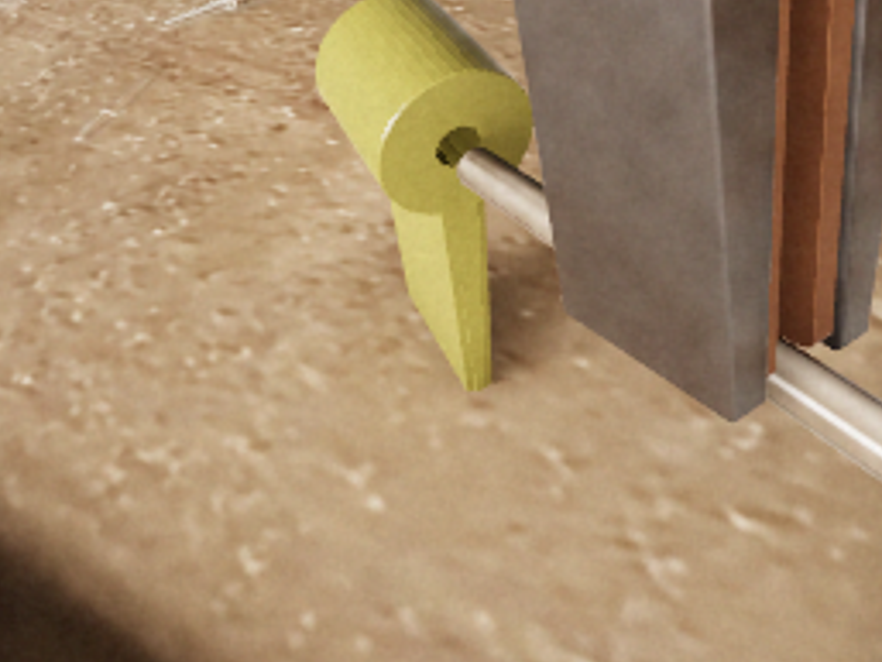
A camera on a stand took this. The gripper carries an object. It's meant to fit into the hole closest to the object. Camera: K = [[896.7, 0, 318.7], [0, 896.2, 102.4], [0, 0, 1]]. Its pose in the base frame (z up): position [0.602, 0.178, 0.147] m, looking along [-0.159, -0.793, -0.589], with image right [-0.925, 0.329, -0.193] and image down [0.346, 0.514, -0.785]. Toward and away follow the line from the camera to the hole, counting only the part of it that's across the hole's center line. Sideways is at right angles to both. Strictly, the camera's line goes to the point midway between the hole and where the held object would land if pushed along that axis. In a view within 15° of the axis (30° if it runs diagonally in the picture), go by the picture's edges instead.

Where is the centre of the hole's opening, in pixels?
(458, 146)
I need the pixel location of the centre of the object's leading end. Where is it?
(472, 164)
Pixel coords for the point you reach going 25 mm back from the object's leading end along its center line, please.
(608, 256)
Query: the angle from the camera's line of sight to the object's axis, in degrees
48
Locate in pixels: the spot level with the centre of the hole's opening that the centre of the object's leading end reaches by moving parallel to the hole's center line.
(442, 128)
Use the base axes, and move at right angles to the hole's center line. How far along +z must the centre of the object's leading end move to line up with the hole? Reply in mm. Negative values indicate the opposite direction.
-4.4
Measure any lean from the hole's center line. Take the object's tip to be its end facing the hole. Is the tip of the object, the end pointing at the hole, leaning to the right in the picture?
No
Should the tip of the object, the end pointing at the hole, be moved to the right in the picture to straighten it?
Yes
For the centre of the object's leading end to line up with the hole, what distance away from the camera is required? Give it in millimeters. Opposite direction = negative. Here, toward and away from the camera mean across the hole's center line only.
4.8
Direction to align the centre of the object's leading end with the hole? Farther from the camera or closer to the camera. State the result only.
farther
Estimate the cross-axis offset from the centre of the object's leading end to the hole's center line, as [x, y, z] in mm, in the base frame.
[-2.0, 0.0, -4.4]
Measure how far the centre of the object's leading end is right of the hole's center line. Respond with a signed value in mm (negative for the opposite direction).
-0.1
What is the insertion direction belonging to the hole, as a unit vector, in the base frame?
[0.00, -1.00, 0.00]
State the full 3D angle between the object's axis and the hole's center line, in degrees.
13
